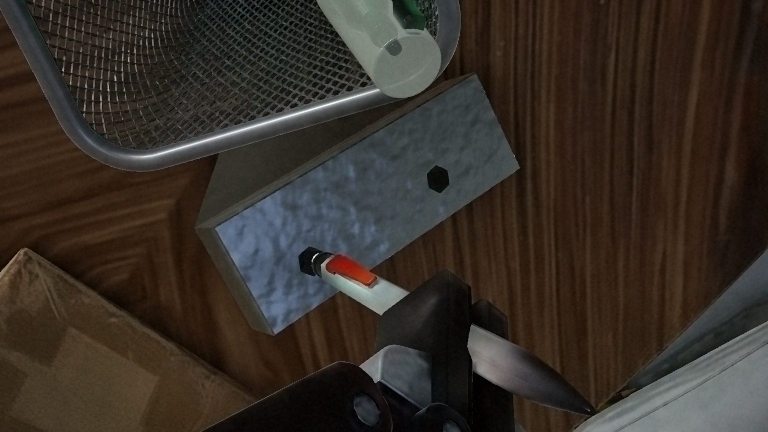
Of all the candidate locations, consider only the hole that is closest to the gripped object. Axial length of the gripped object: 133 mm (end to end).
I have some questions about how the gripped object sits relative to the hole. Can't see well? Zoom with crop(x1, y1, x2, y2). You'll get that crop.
crop(270, 210, 380, 320)
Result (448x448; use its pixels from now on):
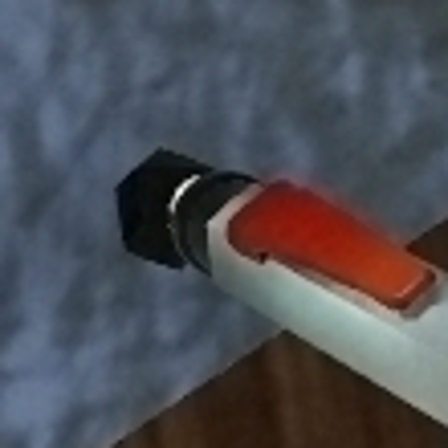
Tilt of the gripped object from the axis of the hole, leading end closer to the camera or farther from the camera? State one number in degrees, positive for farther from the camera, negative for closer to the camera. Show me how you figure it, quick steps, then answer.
Leading end at [207, 214]
30 mm back along its center line: [350, 293]
If it were straight, that would be at [391, 226]
The difference has a component of 33.0 px closer to the camera
At about 13.61 px/mm, that's 33.0 / 13.61 = 2.4 mm
Its rear end leans asin(2.4 / 30) = 5° that way, so its leading end points farther from the camera
Final answer: 5
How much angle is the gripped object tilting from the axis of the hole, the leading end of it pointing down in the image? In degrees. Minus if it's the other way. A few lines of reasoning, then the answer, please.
Leading end at [207, 214]
30 mm back along its center line: [350, 293]
If it were straight, that would be at [391, 226]
The difference has a component of 69.0 px down in the image
At about 15.25 px/mm, that's 69.0 / 15.25 = 4.5 mm
Its rear end leans asin(4.5 / 30) = 9° that way, so its leading end points up in the image
Final answer: -9
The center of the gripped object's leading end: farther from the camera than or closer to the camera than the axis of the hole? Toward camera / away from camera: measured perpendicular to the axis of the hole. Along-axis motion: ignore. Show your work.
Leading end at [207, 214], hole at [170, 209]
Gap along the axis ≈ 10.9 mm
Pushed straight in, it lands at [150, 210]
Its miss has a component of 19.8 px closer to the camera
Scale that way ≈ 12.06 px/mm
Offset = 19.8 / 12.06 = 1.6 mm
Final answer: Closer
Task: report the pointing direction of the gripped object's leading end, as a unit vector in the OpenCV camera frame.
[-0.38, -0.12, 0.92]
